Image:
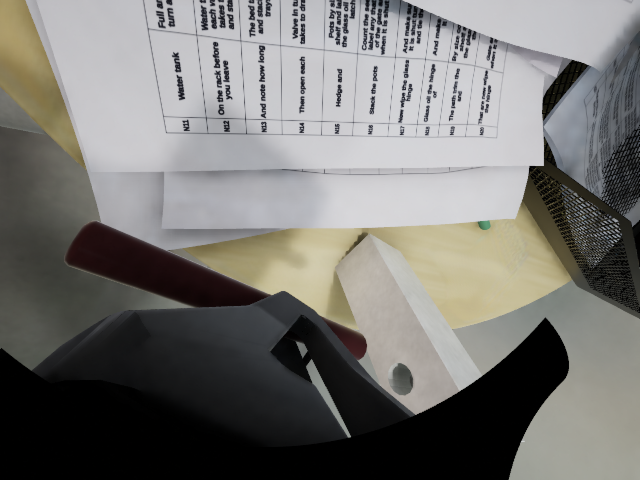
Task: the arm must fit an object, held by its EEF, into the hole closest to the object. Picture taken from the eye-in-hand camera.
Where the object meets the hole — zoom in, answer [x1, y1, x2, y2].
[320, 290, 440, 410]
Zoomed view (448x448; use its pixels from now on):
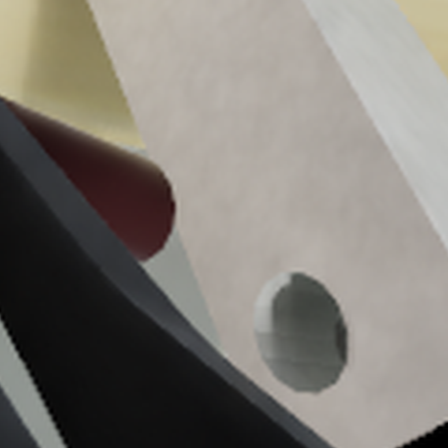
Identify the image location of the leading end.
[142, 211]
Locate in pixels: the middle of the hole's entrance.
[299, 331]
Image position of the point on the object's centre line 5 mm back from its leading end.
[112, 200]
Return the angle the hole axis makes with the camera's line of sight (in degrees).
34
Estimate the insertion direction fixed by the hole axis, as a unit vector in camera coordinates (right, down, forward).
[0.74, 0.36, 0.57]
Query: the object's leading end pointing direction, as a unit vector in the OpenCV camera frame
[0.70, 0.44, 0.56]
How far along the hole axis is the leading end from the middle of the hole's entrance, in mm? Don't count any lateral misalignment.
35.1 mm
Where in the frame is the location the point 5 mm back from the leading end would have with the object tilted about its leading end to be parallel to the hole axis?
[111, 204]
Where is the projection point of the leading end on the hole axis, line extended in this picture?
[109, 302]
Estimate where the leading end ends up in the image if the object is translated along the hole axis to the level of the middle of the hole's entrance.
[325, 253]
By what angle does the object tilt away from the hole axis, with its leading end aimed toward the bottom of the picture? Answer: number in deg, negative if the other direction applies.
+5
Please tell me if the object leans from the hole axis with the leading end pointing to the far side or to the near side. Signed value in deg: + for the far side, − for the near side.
+2
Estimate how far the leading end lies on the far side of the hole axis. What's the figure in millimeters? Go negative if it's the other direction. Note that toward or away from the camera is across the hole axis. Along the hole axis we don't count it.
-3.1
